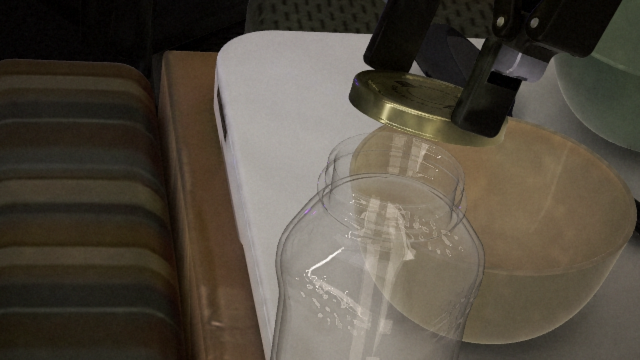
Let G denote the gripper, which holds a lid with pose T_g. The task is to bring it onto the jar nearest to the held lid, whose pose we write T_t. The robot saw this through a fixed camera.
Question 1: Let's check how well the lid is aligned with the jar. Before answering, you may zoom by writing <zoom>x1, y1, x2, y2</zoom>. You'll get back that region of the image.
<zoom>240, 0, 540, 300</zoom>
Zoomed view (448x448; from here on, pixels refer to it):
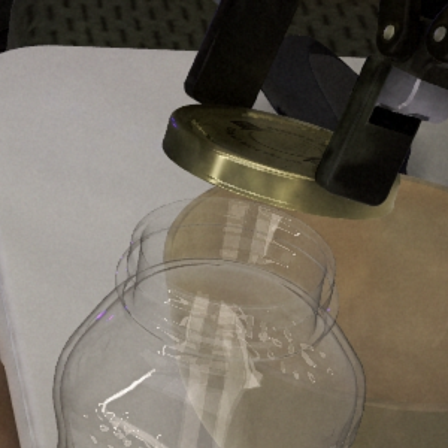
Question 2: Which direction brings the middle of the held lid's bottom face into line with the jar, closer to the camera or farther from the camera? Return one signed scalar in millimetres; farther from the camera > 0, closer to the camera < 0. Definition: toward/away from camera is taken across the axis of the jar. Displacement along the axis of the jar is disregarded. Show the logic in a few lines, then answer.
Leading end at [277, 176], jar at [234, 250]
Gap along the axis ≈ 15.5 mm
Pushed straight on, it lands at [268, 223]
Its miss has a component of 33.1 px farther from the camera
Scale that way ≈ 1.87 px/mm
Offset = 33.1 / 1.87 = 17.7 mm
Answer: -17.7
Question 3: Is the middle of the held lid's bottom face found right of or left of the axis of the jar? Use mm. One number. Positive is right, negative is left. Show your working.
Leading end at [277, 176], jar at [234, 250]
Gap along the axis ≈ 15.5 mm
Pushed straight on, it lands at [268, 223]
Its miss has a component of 28.4 px right
Scale that way ≈ 3.58 px/mm
Offset = 28.4 / 3.58 = 7.9 mm
Answer: 7.9
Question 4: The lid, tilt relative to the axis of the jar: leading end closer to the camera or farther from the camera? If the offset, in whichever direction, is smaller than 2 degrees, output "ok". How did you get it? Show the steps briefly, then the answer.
Leading end at [277, 176]
10 mm back along its center line: [286, 142]
If it were straight, that would be at [282, 145]
The difference has a component of 4.9 px farther from the camera
At about 1.78 px/mm, that's 4.9 / 1.78 = 2.8 mm
Its top leans asin(2.8 / 10) = 16° that way, so its leading end points closer to the camera
Answer: closer
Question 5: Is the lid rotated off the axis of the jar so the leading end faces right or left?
left
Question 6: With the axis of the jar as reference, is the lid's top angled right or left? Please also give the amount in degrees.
right, 5 degrees
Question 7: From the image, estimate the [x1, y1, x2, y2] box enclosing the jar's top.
[131, 195, 336, 309]
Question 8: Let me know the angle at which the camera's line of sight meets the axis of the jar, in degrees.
58 degrees
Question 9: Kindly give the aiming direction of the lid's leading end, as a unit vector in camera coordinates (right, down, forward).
[-0.25, 0.92, 0.29]
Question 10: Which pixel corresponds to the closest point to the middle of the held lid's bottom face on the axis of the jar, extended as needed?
[243, 203]
